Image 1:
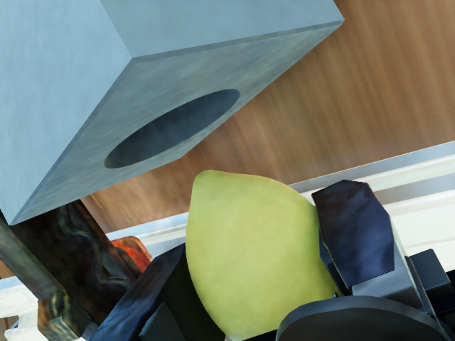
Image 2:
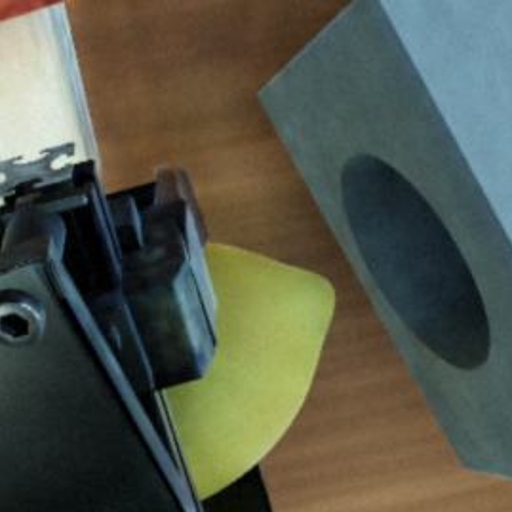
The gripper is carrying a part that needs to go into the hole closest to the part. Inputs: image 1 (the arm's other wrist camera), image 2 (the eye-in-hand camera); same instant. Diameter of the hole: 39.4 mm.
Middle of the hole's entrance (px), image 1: [174, 130]
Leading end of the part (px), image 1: [199, 172]

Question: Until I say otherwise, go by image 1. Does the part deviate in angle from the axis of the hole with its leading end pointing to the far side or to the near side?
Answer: Near side

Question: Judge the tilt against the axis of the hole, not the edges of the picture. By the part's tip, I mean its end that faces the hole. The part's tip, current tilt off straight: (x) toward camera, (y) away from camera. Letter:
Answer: x
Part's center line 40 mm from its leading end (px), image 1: [286, 290]
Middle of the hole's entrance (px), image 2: [411, 263]
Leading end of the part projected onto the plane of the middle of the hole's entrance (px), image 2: [396, 250]

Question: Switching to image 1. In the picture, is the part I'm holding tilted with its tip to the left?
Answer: Yes

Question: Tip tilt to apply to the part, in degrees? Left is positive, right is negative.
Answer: -7.1°
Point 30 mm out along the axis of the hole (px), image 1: [231, 232]

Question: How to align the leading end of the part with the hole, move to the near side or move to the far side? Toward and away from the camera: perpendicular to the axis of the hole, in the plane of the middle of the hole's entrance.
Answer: Near side

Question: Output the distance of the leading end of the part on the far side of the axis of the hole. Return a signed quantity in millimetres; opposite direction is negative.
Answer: 4
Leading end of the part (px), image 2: [332, 287]
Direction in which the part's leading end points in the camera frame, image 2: [0.89, -0.45, 0.06]
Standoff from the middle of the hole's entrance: 12 mm
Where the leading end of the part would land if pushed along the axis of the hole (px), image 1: [177, 132]
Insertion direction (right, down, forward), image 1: [-0.49, -0.87, 0.08]

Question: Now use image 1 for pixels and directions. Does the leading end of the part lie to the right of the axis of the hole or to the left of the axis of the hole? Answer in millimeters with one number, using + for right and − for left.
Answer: 0
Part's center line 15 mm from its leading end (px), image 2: [248, 330]

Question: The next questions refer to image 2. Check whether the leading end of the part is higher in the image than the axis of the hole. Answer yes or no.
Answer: Yes

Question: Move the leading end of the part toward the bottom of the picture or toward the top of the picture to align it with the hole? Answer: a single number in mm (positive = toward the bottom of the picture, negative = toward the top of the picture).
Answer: 3

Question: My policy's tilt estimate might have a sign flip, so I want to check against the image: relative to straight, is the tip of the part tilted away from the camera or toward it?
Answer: The tip is tilted toward the camera.

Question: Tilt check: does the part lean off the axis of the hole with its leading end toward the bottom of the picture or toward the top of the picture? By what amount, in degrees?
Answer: Down, 3.6 degrees

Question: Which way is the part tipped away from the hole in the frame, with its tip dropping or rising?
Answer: dropping
